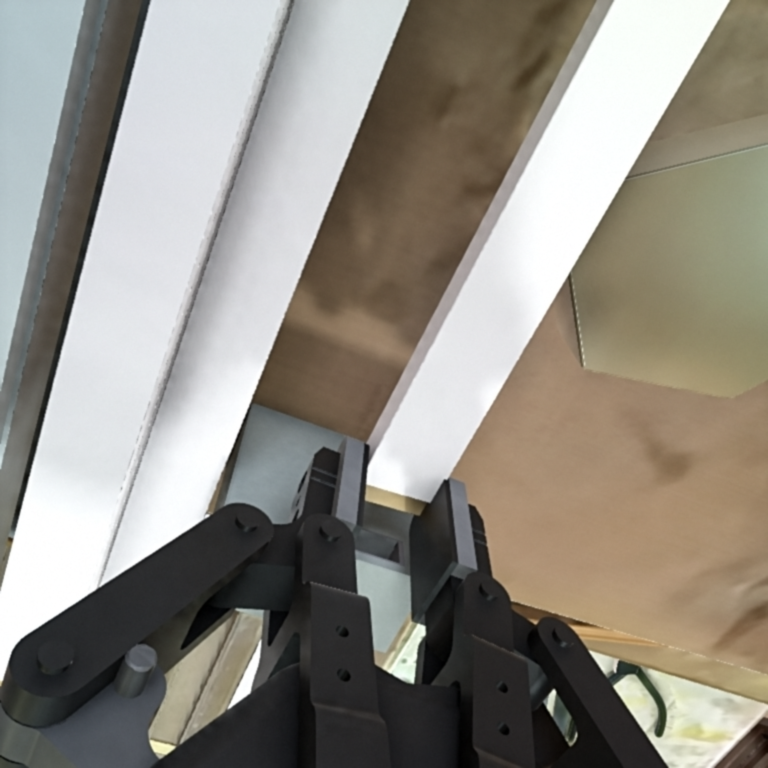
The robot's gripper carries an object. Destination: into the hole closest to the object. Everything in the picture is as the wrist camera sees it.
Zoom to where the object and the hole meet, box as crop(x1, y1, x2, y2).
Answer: crop(210, 250, 580, 620)
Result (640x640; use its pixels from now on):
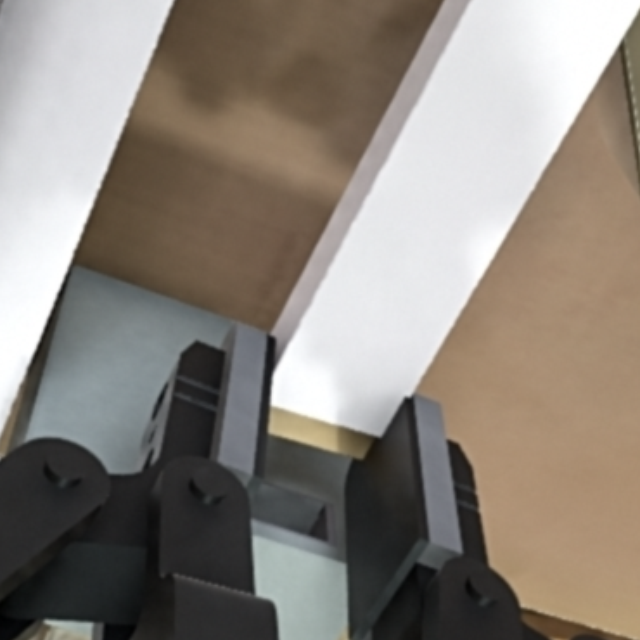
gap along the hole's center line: 17 mm
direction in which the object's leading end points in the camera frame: [-0.42, 0.82, 0.39]

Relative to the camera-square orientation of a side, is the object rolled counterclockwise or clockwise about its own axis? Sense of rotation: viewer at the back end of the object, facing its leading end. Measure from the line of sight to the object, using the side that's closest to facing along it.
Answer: counterclockwise
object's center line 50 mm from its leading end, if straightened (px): [438, 178]

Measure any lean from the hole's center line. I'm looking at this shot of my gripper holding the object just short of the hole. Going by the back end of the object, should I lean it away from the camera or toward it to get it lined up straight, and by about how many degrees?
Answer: Toward the camera, 2°

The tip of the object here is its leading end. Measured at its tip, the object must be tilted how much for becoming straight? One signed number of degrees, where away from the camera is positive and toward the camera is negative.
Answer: +2°
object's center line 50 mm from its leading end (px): [444, 178]
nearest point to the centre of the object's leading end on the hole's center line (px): [303, 429]

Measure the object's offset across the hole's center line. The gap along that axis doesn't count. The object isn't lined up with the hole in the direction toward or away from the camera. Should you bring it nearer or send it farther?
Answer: Farther

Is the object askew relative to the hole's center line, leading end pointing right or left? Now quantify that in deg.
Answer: left, 1°

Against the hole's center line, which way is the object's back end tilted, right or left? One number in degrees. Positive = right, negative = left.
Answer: 1

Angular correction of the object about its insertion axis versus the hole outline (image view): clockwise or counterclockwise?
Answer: clockwise

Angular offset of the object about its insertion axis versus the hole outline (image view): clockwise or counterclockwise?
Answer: counterclockwise

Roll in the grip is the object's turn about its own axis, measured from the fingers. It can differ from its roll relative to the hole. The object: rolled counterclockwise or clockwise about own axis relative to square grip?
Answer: counterclockwise
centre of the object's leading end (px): [301, 435]
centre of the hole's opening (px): [264, 502]
